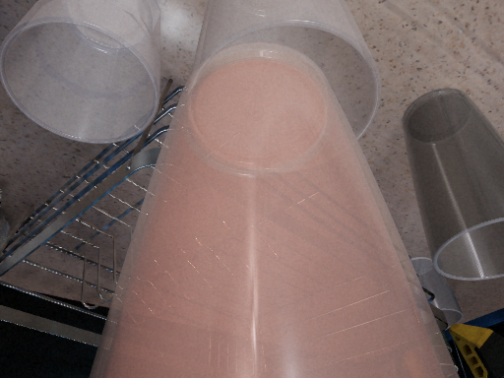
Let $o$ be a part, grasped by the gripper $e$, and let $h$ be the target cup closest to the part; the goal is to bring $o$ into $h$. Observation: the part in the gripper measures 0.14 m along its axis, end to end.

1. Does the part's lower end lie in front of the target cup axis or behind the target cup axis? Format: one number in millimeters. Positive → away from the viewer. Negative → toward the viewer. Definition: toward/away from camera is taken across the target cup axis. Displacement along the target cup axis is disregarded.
-12.9
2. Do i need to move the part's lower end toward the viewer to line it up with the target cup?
No
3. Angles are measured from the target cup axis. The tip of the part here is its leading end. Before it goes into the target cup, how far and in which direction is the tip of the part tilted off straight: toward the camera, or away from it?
3.0° away from the camera
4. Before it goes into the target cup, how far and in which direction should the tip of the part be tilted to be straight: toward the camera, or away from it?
3.0° toward the camera
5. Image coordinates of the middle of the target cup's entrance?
(283, 110)
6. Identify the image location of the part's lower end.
(256, 108)
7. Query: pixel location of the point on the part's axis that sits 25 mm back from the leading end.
(258, 151)
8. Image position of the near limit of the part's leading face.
(248, 39)
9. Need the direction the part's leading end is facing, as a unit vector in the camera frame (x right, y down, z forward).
[-0.02, -0.74, 0.67]
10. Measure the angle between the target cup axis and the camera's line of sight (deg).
40.8°
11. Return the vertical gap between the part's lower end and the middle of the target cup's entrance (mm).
12.0 mm
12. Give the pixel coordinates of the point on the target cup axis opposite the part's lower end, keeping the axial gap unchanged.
(286, 129)
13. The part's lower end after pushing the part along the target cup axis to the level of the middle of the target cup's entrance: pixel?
(255, 89)
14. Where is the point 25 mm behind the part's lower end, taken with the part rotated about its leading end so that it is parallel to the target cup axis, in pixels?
(259, 154)
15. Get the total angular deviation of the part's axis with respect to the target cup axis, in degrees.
3.0°
